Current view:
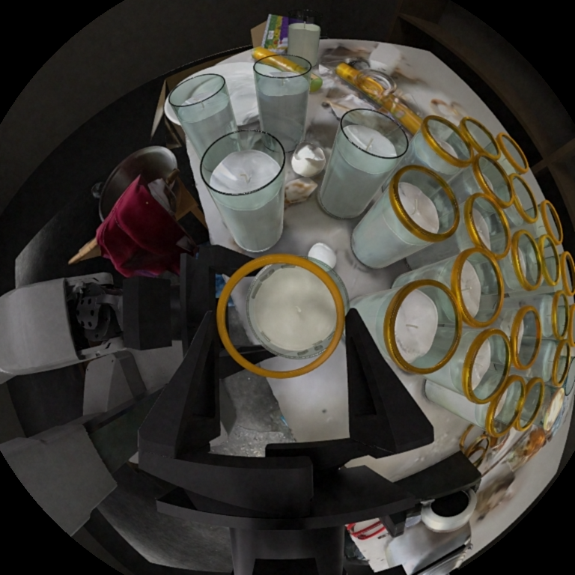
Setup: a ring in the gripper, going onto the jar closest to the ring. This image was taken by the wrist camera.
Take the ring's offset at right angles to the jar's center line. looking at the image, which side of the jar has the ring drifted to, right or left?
left

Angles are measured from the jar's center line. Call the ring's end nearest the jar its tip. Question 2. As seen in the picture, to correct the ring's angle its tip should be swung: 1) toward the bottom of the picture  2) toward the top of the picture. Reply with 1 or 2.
1

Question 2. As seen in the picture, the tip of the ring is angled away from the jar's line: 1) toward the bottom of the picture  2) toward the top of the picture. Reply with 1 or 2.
2

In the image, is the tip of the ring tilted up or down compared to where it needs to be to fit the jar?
up

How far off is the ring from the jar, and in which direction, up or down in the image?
6.5 mm down
